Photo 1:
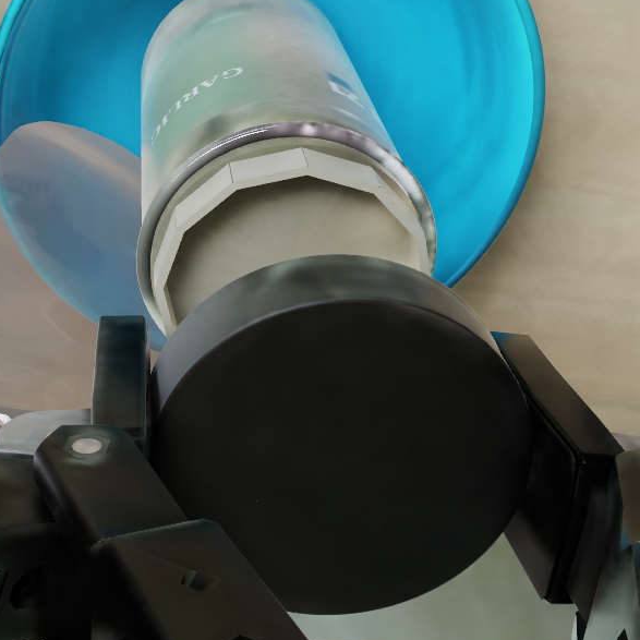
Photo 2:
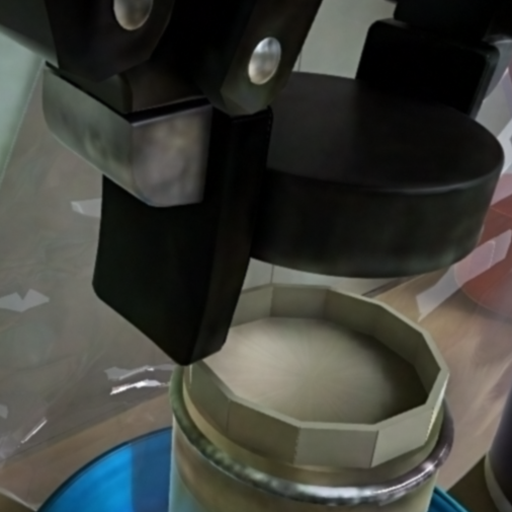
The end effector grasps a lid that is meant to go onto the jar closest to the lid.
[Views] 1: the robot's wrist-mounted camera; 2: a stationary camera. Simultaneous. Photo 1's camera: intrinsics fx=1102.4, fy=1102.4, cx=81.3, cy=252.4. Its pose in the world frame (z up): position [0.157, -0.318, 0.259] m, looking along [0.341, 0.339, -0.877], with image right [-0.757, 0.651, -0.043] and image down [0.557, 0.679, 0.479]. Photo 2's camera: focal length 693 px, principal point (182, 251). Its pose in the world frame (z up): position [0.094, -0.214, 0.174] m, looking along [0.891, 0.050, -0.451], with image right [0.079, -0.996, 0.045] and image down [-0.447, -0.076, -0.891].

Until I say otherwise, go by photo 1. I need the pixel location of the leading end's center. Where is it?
(322, 416)
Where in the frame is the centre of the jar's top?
(292, 293)
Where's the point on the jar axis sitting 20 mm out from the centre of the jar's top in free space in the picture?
(310, 364)
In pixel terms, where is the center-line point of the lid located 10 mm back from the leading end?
(335, 458)
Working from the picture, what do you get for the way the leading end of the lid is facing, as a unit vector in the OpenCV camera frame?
[0.03, -0.41, 0.91]
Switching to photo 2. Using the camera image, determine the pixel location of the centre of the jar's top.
(315, 345)
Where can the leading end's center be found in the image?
(314, 193)
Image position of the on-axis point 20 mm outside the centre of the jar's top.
(332, 240)
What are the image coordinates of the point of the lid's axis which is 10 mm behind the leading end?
(327, 132)
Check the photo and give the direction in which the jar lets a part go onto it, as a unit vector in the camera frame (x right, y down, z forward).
[-0.05, 0.89, 0.45]
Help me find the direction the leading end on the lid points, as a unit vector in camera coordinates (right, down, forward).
[-0.09, 0.86, 0.50]
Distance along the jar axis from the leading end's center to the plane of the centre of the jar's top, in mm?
27 mm
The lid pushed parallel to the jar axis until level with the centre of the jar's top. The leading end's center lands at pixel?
(294, 338)
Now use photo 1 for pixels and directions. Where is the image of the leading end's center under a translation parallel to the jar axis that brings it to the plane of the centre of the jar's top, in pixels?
(297, 313)
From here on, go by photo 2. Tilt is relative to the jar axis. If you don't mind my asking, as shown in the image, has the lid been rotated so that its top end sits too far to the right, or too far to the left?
Its top end sits 3° too far to the right.
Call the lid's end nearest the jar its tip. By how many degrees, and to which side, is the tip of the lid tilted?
3° to the left
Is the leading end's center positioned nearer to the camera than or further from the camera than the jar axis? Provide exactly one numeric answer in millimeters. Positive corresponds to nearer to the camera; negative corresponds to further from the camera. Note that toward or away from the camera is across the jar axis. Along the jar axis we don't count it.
-1
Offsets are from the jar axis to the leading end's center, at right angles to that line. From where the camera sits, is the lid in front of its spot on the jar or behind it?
behind
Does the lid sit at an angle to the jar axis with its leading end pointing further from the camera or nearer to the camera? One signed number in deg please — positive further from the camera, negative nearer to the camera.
3
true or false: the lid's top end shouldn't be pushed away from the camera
false
